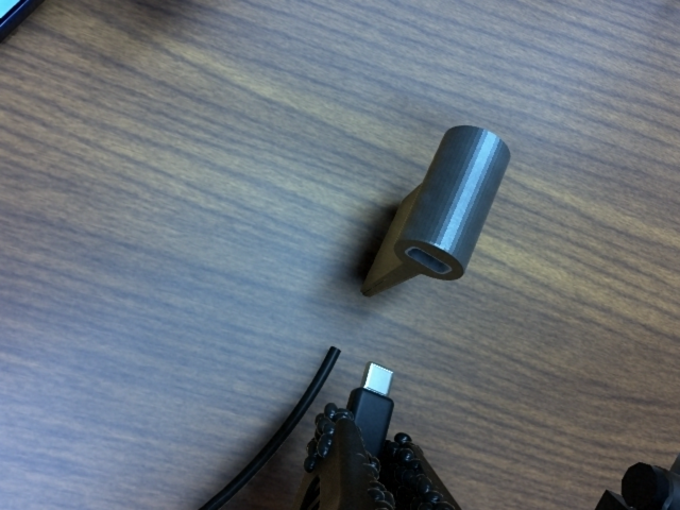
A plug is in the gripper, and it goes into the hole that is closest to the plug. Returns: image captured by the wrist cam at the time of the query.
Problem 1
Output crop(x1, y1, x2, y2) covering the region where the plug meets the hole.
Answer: crop(230, 200, 510, 480)
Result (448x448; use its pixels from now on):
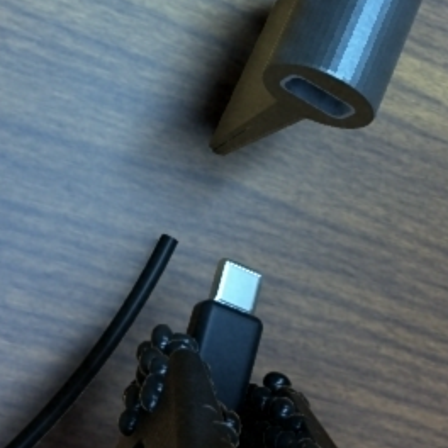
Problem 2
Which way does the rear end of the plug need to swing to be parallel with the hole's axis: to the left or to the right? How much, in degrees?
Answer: 8 deg left
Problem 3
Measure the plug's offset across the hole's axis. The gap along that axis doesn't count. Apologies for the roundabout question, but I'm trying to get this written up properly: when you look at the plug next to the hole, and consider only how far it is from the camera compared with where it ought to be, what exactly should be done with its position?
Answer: Move it farther from the camera
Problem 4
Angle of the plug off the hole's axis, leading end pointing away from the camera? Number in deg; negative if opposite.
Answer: 2
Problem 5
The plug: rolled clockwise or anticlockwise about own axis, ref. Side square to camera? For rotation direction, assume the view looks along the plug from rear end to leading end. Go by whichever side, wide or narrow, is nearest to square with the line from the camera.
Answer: clockwise
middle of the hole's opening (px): (317, 97)
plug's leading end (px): (242, 265)
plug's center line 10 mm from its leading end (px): (226, 324)
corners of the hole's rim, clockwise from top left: (280, 85), (297, 75), (354, 109), (336, 118)
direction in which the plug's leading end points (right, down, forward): [0.28, -0.86, 0.42]
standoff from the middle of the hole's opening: 33.7 mm
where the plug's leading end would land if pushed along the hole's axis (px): (317, 92)
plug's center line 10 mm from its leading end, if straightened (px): (218, 321)
